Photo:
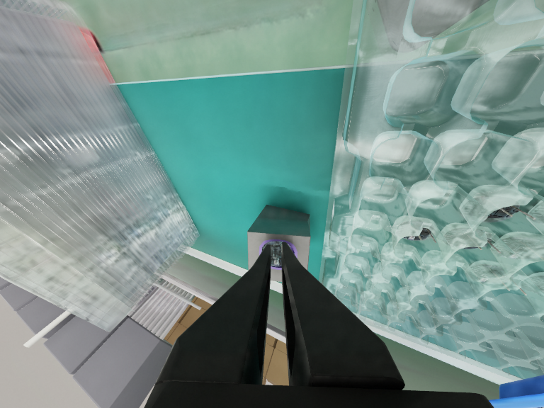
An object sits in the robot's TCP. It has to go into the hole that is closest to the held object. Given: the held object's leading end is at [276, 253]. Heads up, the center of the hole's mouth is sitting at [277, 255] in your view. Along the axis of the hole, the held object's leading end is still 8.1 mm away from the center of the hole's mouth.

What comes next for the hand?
Swing the object's back end 5.2° left and 9.1° away from the camera, pivoting on its leading end. Move the object 6.2 mm away from the camera. Then push it straight in.
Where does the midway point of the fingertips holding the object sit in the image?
[276, 250]
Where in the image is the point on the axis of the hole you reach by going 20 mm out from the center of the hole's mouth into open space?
[274, 270]
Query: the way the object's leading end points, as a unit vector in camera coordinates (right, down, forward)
[0.03, -0.11, 0.99]
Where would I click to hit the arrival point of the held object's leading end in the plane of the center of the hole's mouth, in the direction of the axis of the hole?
[277, 248]
